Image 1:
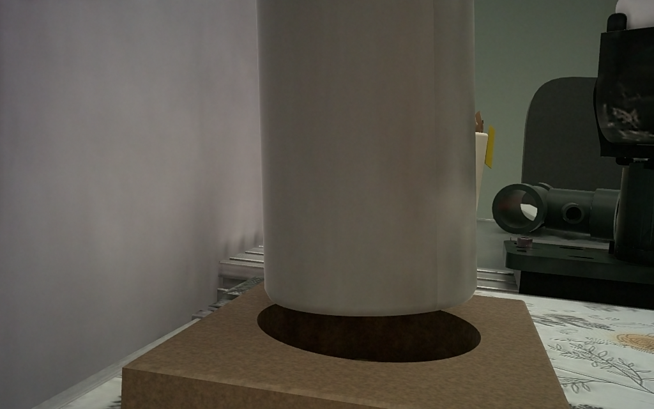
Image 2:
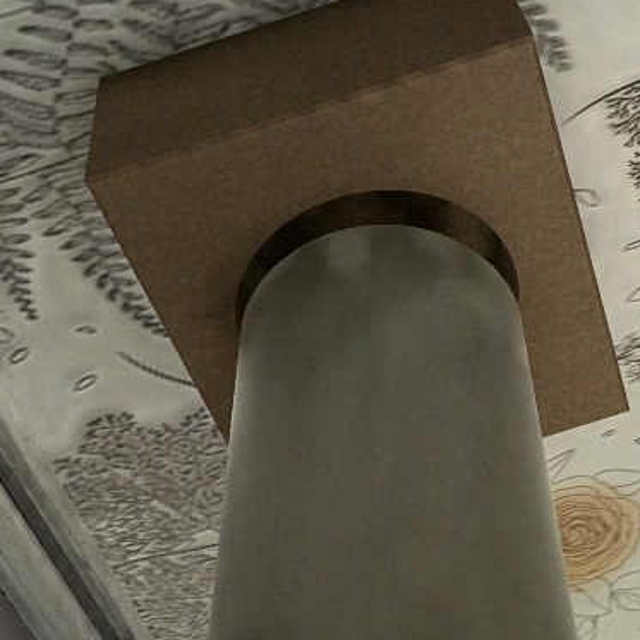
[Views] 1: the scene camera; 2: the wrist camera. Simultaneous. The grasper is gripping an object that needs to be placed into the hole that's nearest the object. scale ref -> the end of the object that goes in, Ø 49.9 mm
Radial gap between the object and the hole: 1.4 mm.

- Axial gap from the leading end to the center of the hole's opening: 7.5 mm
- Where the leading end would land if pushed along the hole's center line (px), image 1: [367, 322]
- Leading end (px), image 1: [369, 291]
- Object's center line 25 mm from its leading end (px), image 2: [385, 432]
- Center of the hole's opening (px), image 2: [379, 310]
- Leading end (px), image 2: [382, 334]
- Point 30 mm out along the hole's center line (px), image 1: [376, 198]

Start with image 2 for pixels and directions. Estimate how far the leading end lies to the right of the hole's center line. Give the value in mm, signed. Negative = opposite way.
-0.2

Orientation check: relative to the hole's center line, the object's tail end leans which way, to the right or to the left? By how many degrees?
5° left

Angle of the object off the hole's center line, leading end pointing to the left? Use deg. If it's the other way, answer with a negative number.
-5
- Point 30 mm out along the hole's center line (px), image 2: [399, 421]

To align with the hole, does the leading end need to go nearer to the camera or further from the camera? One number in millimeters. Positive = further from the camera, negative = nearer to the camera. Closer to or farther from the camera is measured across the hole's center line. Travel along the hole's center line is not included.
+0.6

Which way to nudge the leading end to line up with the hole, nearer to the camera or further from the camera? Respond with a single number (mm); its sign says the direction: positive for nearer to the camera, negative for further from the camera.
-0.6
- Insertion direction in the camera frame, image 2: [-0.15, -0.56, 0.82]
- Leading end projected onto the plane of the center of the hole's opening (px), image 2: [377, 308]
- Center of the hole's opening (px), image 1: [367, 323]
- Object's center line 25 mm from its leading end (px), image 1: [367, 187]
